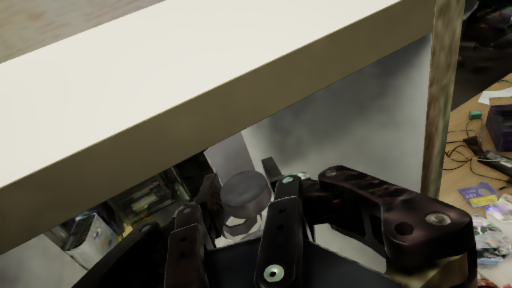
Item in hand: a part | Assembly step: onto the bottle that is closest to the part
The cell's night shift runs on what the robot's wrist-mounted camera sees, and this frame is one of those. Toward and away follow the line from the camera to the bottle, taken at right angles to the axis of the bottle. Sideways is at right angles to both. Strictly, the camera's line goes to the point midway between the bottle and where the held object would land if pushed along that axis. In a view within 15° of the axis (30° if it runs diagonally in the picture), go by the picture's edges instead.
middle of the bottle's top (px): [235, 212]
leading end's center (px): [248, 199]
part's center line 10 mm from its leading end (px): [243, 188]
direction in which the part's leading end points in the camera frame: [0.29, 0.78, 0.56]
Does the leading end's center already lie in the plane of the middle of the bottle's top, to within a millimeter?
no
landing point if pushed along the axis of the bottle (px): [250, 203]
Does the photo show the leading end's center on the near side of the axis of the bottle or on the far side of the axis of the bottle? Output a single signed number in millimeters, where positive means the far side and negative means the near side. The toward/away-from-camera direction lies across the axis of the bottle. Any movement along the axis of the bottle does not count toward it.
+1.2
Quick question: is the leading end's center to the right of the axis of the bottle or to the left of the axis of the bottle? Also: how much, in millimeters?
right, 9.8 mm
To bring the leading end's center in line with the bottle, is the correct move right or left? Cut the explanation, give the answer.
left
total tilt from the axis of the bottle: 1°
